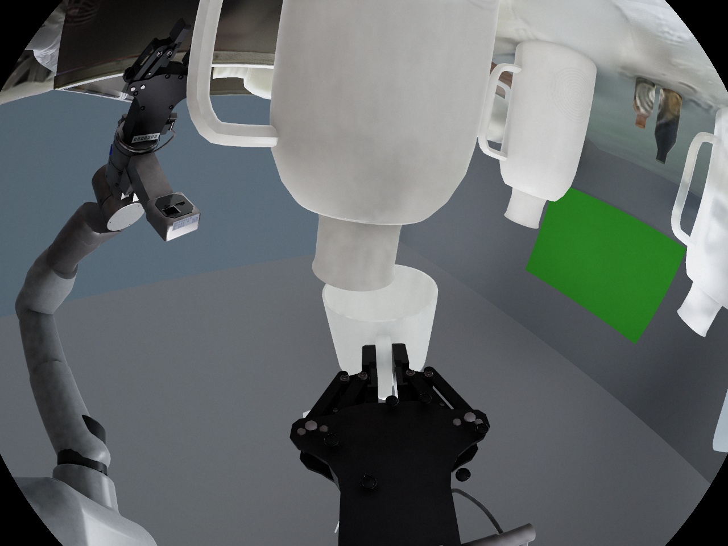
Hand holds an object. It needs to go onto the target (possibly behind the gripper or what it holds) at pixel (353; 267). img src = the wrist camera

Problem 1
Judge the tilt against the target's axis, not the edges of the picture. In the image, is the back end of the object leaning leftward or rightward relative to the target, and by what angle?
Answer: Rightward, 11°
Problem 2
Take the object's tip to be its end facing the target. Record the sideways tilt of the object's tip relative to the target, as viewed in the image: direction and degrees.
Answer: Left, 11°
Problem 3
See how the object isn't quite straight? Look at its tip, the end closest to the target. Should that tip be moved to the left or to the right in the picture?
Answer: Right
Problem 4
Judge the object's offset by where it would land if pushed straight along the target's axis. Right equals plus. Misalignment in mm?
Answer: 21.9 mm
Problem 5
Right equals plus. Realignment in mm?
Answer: -21.9 mm
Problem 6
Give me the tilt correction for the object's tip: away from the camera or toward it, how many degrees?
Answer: Toward the camera, 3°
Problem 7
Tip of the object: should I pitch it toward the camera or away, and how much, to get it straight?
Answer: Toward, 3°
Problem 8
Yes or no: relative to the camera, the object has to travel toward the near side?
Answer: Yes
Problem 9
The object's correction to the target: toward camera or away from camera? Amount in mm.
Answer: Toward camera, 5.4 mm.
